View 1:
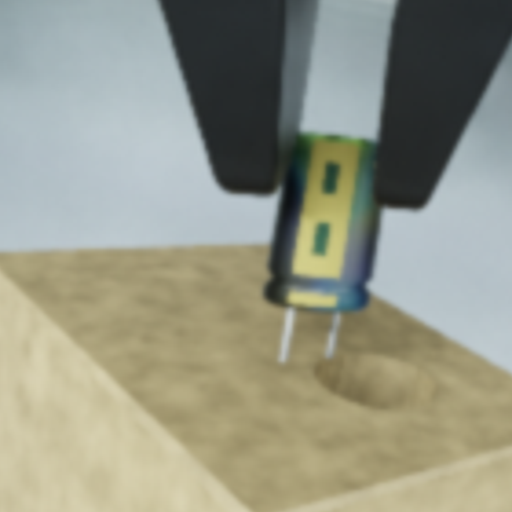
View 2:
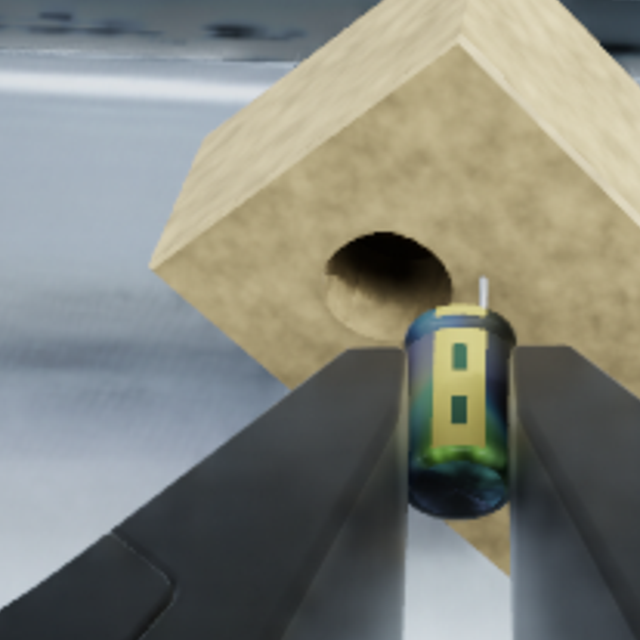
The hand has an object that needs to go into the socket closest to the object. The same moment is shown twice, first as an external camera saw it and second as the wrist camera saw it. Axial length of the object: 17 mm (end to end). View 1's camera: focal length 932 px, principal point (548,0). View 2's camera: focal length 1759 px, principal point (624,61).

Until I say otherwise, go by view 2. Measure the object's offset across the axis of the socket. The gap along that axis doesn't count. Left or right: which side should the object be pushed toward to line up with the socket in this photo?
left
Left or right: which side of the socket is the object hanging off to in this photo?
right
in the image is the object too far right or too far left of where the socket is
too far right
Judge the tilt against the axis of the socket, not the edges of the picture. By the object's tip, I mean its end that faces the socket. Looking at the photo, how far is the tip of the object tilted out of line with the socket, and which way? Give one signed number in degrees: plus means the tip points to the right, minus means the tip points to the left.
-7°
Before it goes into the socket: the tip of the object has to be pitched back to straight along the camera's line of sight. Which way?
Away from the lens
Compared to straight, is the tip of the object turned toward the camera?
Yes
